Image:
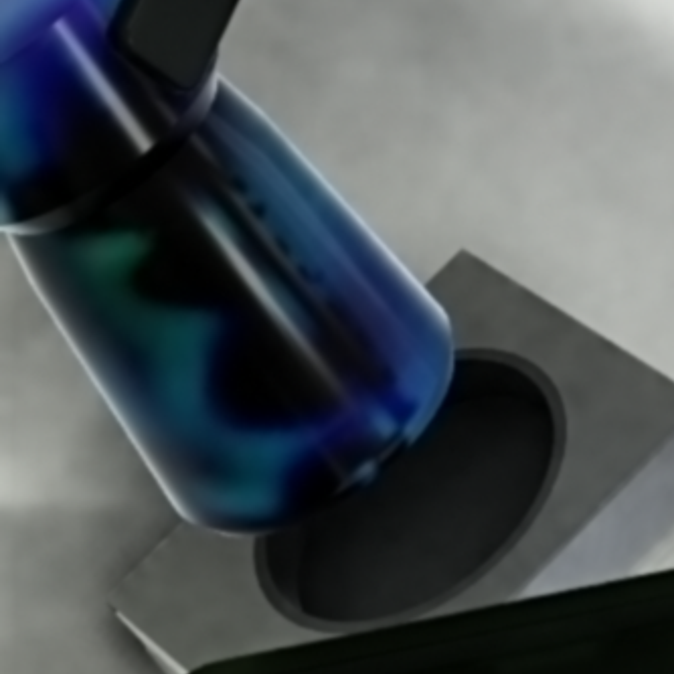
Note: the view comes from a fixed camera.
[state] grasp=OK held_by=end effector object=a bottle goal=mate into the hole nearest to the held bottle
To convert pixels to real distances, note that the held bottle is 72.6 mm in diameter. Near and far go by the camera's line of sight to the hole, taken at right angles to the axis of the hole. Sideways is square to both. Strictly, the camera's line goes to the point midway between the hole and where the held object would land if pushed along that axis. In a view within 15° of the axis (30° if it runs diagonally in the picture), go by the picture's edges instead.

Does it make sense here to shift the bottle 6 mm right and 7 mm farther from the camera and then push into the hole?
No. That move goes the wrong way. Swing the bottle's back end 10° closer to the camera, pivoting on its leading end. Shift the bottle 6 mm right and 7 mm closer to the camera. Then slide it straight in.
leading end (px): (324,427)
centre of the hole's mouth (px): (408,487)
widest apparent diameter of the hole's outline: 331 px
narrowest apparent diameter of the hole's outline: 206 px
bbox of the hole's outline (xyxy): [265, 358, 553, 622]
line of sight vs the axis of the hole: 51°
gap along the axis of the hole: 22 mm
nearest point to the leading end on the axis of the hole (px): (358,426)
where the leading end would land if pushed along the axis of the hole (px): (374,488)
